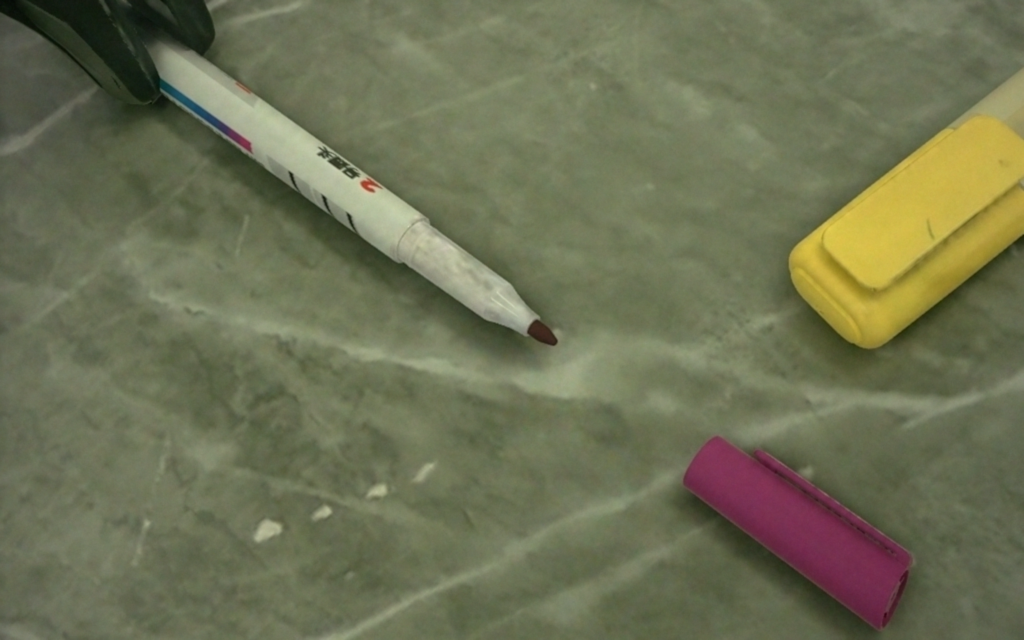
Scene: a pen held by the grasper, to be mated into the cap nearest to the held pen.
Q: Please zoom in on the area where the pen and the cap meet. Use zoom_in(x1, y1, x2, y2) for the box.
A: zoom_in(400, 160, 840, 600)
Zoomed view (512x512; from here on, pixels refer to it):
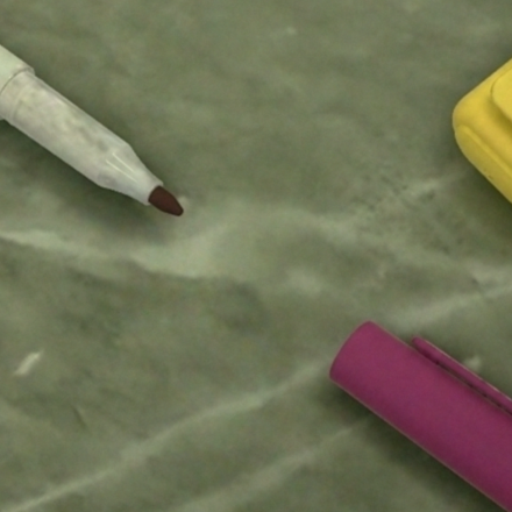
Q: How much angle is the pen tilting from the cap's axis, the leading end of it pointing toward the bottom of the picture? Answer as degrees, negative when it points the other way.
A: 0
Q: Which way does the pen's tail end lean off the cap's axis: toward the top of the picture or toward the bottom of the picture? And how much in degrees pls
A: 0°
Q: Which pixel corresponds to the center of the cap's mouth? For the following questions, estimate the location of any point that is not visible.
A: x=350, y=349
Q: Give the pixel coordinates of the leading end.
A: x=182, y=213
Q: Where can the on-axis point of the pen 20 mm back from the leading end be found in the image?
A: x=85, y=144
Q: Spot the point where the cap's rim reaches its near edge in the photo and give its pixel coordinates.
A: x=344, y=345
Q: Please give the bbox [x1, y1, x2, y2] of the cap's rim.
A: [331, 323, 369, 375]
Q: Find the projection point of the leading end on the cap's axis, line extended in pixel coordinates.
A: x=177, y=226
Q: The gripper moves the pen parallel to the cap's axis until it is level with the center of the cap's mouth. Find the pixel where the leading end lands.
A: x=356, y=337
